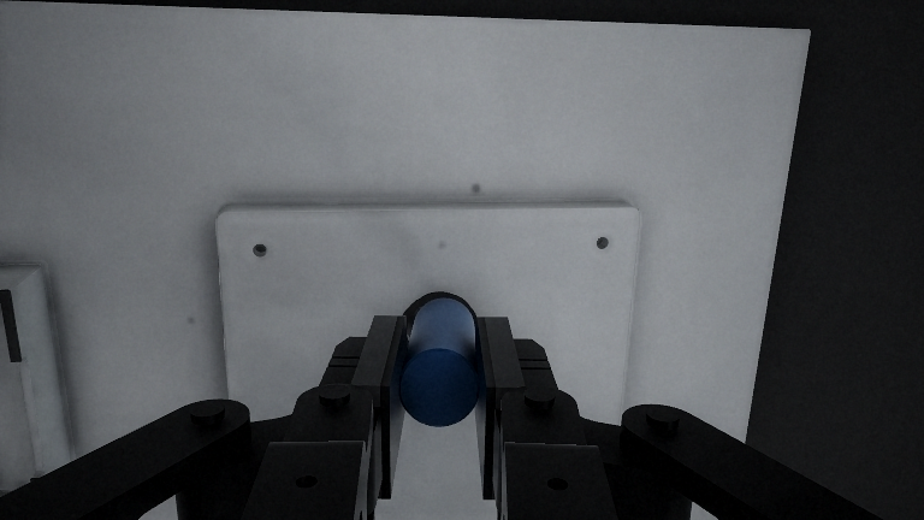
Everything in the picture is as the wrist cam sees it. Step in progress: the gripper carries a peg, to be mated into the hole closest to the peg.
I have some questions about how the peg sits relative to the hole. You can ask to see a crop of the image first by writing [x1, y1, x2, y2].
[350, 230, 610, 490]
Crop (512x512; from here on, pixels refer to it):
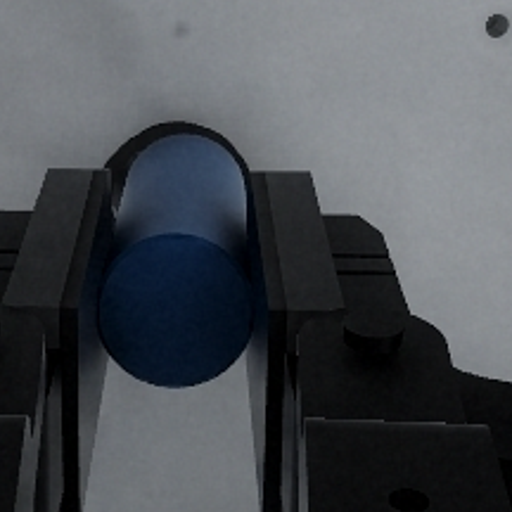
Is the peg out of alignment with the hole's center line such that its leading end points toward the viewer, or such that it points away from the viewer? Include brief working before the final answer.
Leading end at (185, 191)
30 mm back along its center line: (179, 256)
If it were straight, that would be at (225, 291)
The difference has a component of 46.8 px toward the viewer
At about 7.93 px/mm, that's 46.8 / 7.93 = 5.9 mm
Its tail end leans asin(5.9 / 30) = 11° that way, so its leading end points away from the viewer
So: Away
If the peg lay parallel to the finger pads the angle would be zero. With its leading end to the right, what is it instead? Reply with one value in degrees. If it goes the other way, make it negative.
1
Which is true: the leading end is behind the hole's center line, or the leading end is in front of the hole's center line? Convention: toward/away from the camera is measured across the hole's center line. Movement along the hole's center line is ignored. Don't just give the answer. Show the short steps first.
Leading end at (185, 191), hole at (174, 197)
Gap along the axis ≈ 5.2 mm
Pushed straight in, it lands at (179, 177)
Its miss has a component of 16.9 px toward the viewer
Scale that way ≈ 6.69 px/mm
Offset = 16.9 / 6.69 = 2.5 mm
So: In front
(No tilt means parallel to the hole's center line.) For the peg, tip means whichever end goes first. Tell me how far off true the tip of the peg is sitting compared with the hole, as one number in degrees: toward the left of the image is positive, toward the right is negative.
-6°
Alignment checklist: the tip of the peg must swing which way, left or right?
left
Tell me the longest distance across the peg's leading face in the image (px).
120 px
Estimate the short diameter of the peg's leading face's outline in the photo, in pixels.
116 px
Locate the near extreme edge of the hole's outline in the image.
(152, 143)
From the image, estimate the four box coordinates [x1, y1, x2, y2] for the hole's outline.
[111, 139, 235, 253]
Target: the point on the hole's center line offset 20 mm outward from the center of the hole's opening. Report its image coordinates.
(197, 258)
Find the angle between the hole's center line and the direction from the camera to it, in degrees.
24 degrees
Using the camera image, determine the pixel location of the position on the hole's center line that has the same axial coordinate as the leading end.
(179, 212)
